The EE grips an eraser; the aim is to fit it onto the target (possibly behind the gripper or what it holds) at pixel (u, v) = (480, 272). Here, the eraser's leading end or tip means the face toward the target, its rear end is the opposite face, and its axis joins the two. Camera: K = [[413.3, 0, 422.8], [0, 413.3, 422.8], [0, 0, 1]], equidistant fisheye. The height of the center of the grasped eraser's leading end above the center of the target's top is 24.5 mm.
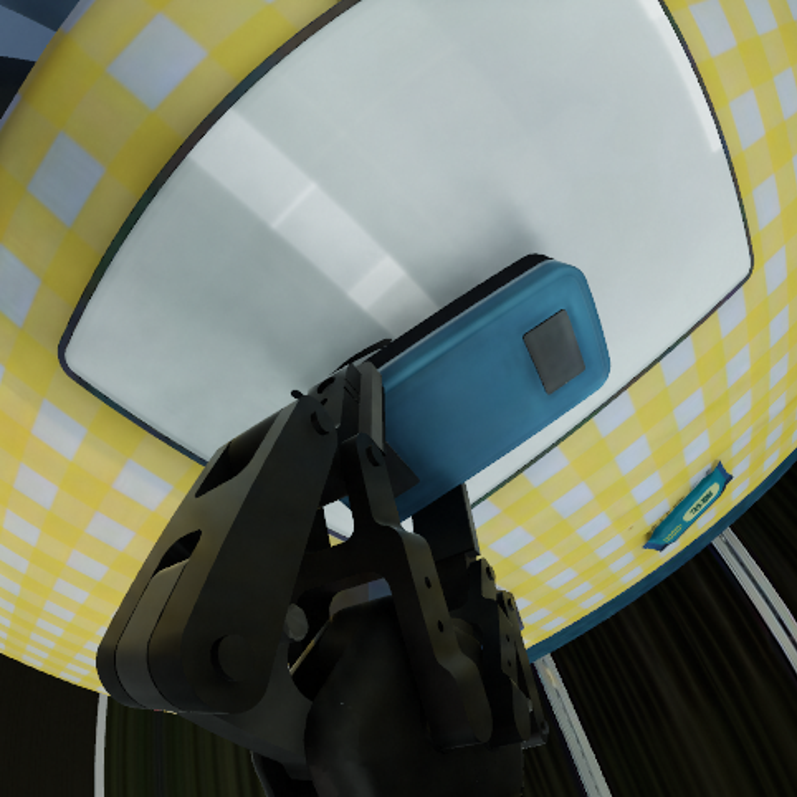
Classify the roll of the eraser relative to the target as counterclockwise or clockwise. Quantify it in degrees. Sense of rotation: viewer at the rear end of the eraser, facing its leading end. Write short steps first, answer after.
Across its leading end, its midline runs from (330, 461) to (566, 303)
Matched to the target, that would run from (347, 475) to (556, 283)
So it's rolled about 11° clockwise
Answer: Clockwise, 11 degrees

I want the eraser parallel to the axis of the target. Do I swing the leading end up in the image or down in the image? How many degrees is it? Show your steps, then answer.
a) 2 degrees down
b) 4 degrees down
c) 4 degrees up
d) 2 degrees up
Leading end at (449, 380)
20 mm back along its center line: (469, 407)
If it were straight, that would be at (466, 411)
The difference has a component of 3.1 px up in the image
At about 2.39 px/mm, that's 3.1 / 2.39 = 1.3 mm
Its rear end leans asin(1.3 / 20) = 4° that way, so its leading end points down in the image
Answer: c

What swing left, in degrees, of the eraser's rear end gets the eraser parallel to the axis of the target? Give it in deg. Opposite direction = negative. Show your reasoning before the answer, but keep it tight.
Leading end at (449, 380)
20 mm back along its center line: (469, 407)
If it were straight, that would be at (466, 411)
The difference has a component of 3.4 px right
At about 2.8 px/mm, that's 3.4 / 2.8 = 1.2 mm
Its rear end leans asin(1.2 / 20) = 3° that way, so its leading end points left
Answer: 3

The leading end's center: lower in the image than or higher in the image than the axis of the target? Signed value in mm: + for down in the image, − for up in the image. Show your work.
Leading end at (449, 380), target at (480, 272)
Gap along the axis ≈ 24.5 mm
Pushed straight on, it lands at (433, 351)
Its miss has a component of 75.3 px down in the image
Scale that way ≈ 2.22 px/mm
Offset = 75.3 / 2.22 = 33.9 mm
Answer: 33.9

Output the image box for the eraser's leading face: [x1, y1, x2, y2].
[285, 243, 583, 498]

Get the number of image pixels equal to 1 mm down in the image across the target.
2.3

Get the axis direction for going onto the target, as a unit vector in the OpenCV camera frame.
[-0.23, -0.60, 0.77]

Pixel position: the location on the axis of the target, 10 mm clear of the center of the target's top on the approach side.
(489, 280)
